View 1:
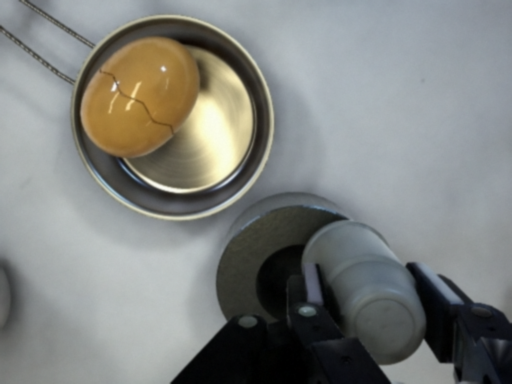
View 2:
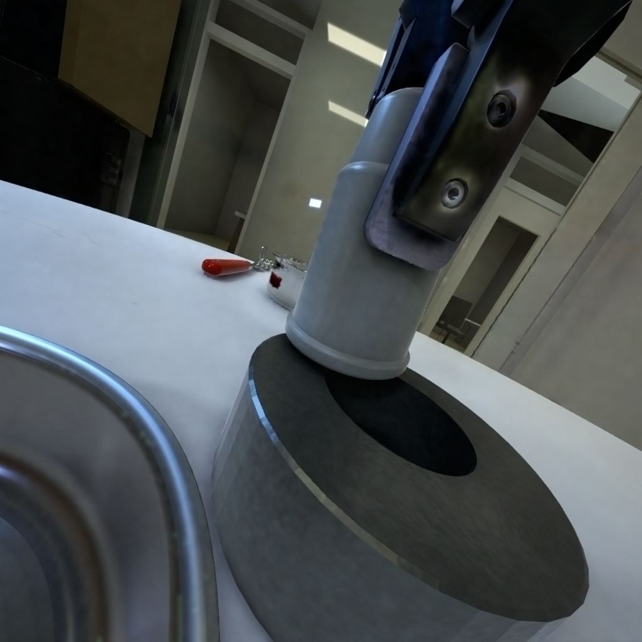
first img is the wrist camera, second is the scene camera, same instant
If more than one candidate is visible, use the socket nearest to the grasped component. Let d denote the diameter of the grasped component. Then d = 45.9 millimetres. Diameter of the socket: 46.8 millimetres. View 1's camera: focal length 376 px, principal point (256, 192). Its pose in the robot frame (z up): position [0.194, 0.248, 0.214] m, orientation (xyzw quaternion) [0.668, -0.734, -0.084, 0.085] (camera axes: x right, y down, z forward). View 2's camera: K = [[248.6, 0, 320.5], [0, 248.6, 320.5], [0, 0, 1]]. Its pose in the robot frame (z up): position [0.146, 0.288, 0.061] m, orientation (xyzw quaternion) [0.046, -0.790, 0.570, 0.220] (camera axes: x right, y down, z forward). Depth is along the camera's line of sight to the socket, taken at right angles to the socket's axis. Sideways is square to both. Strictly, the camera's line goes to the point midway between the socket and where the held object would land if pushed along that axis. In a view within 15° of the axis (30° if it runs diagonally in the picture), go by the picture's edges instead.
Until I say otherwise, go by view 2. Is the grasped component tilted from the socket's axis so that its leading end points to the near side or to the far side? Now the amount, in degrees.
Far side, 7°
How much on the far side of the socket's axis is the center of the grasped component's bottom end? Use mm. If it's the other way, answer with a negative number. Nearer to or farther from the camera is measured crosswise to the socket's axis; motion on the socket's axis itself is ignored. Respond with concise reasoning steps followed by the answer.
View 2: leading end at (344, 342), socket at (396, 403)
View 1: leading end at (346, 263), socket at (299, 285)
Let g be the gap along the axis, d the offset away from view 2's camera, and s the offset to the right in view 2
s ≈ -23.8 mm
In view 2 it looks 8.2 mm out along the axis: 0.92 g + 0.38 d + 0.06 s = 8.2
In view 1 it looks 26.4 mm across the axis (right is positive): 0.74 d - 0.67 s = 26.4
Solving: g = 4.6 mm, d = 14.1 mm
=> +14.1
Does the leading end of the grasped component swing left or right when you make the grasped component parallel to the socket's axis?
Left
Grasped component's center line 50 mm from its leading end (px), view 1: (368, 301)
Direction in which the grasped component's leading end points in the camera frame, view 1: [0.06, -0.11, 0.99]
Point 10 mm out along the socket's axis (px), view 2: (412, 376)
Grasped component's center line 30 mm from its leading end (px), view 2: (373, 264)
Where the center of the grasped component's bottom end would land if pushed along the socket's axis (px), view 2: (339, 353)
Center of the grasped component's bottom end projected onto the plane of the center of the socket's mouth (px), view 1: (343, 259)
